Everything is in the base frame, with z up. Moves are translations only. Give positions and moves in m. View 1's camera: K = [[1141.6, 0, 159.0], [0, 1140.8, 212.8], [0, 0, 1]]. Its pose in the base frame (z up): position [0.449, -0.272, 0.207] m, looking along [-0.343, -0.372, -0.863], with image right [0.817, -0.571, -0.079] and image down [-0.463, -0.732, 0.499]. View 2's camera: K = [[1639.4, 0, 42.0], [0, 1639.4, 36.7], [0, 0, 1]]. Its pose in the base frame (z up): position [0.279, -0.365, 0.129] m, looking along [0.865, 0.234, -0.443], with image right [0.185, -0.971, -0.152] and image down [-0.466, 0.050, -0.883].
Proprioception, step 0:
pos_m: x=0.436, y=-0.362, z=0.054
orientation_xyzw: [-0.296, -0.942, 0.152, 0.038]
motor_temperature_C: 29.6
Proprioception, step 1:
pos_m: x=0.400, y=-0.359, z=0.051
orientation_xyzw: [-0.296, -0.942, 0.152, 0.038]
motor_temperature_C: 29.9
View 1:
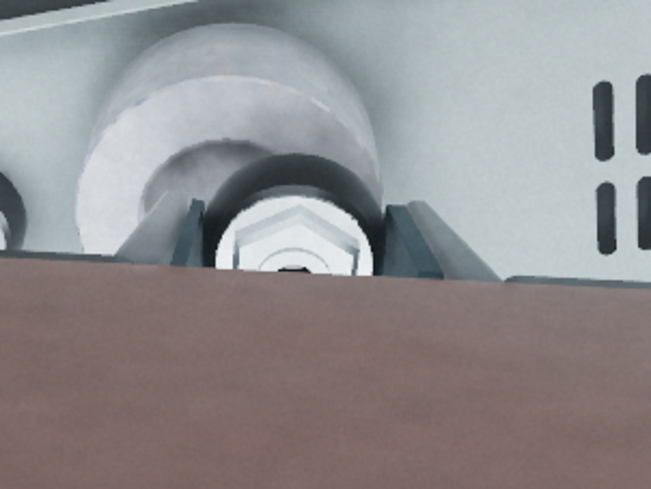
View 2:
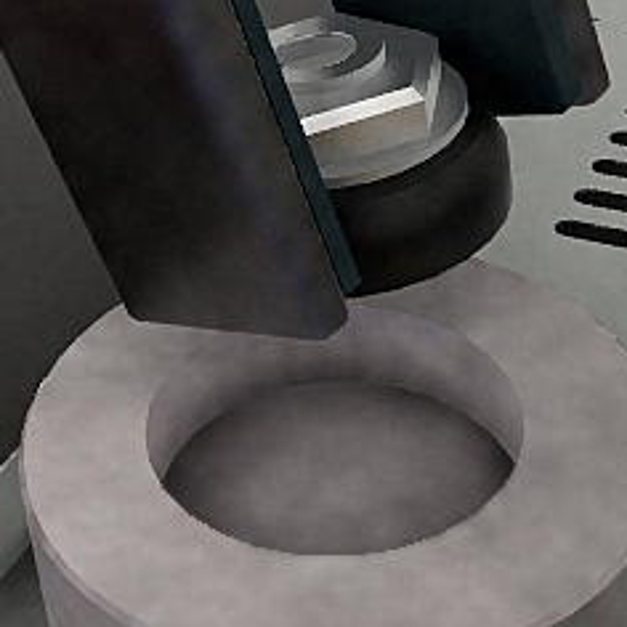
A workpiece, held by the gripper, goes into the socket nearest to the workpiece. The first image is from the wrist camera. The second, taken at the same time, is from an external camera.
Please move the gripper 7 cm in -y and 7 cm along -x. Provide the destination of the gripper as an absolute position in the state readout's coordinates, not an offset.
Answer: x=0.330, y=-0.429, z=0.051
